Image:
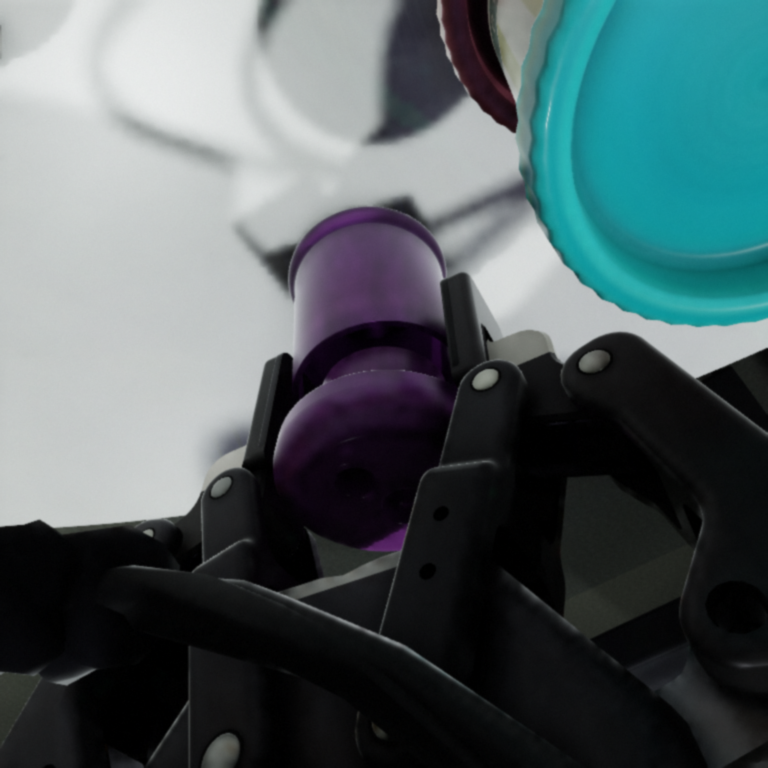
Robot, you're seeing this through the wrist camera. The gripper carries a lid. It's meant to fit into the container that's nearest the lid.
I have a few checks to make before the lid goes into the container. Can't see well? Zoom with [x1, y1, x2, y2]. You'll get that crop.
[250, 270, 580, 600]
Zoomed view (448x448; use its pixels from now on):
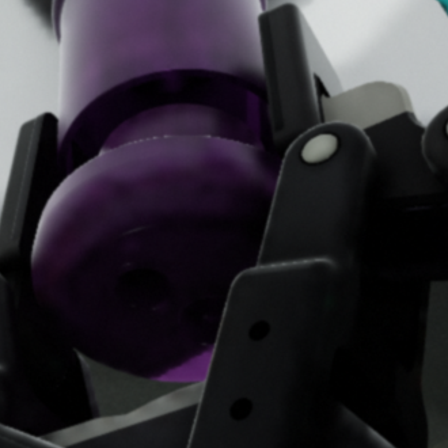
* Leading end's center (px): [182, 171]
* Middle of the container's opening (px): [180, 169]
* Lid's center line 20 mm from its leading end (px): [184, 258]
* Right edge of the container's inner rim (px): [293, 155]
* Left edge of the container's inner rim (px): [67, 184]
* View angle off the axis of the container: 41 degrees
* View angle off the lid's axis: 42 degrees
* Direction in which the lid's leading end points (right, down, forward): [-0.02, -0.65, 0.76]
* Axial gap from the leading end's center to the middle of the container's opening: 3.1 mm
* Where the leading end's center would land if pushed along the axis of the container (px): [181, 159]
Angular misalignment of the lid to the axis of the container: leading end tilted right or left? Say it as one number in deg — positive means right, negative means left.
4
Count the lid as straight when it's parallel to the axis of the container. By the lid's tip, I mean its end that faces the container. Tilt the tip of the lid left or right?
Left
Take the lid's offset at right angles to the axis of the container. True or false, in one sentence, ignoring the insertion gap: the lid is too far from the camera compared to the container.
False, it is not too far from the camera.
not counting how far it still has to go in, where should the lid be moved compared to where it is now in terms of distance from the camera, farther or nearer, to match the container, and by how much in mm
farther, 2.3 mm
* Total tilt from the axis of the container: 4 degrees
